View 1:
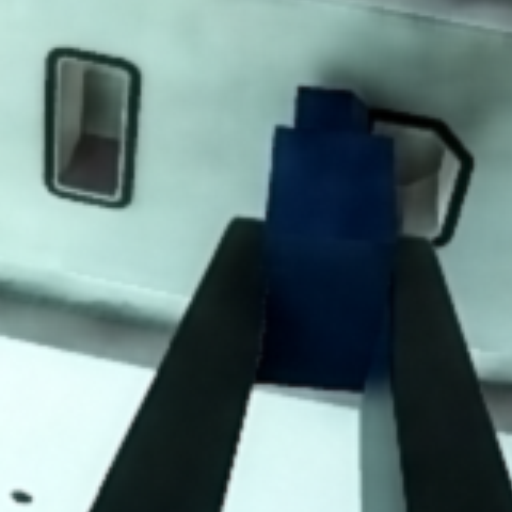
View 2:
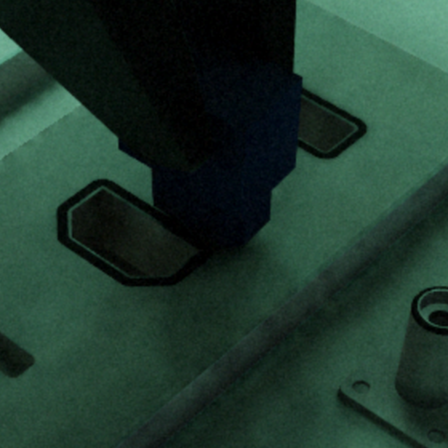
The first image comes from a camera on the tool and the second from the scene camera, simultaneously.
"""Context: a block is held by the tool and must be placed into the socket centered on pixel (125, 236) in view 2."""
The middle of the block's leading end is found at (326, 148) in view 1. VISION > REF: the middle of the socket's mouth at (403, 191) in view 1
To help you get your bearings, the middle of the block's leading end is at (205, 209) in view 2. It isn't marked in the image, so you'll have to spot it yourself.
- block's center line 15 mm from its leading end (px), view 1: (322, 239)
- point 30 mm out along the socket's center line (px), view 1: (382, 388)
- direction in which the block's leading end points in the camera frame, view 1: [0.02, -0.54, 0.84]
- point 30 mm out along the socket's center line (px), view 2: (124, 62)
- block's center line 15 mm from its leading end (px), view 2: (206, 132)
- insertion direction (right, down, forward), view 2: [-0.01, 0.62, 0.79]
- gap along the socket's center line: 3 mm
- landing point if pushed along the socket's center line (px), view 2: (205, 222)
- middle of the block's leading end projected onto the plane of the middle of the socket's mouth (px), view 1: (328, 134)

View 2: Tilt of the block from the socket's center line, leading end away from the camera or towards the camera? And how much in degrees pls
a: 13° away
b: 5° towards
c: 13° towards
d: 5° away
d

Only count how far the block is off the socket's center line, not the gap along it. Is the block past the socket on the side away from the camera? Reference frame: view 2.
Yes

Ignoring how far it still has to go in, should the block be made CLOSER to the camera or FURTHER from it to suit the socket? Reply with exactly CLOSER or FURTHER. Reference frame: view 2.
CLOSER

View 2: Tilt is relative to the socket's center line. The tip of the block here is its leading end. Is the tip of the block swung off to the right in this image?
Yes.

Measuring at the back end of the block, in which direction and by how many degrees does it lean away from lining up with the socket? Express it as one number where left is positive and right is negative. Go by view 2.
+2°

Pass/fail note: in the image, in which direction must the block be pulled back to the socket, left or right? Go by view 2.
Left

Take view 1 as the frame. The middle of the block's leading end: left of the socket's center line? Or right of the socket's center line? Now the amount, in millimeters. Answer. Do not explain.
9 mm left

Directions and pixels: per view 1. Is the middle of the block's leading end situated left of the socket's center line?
yes
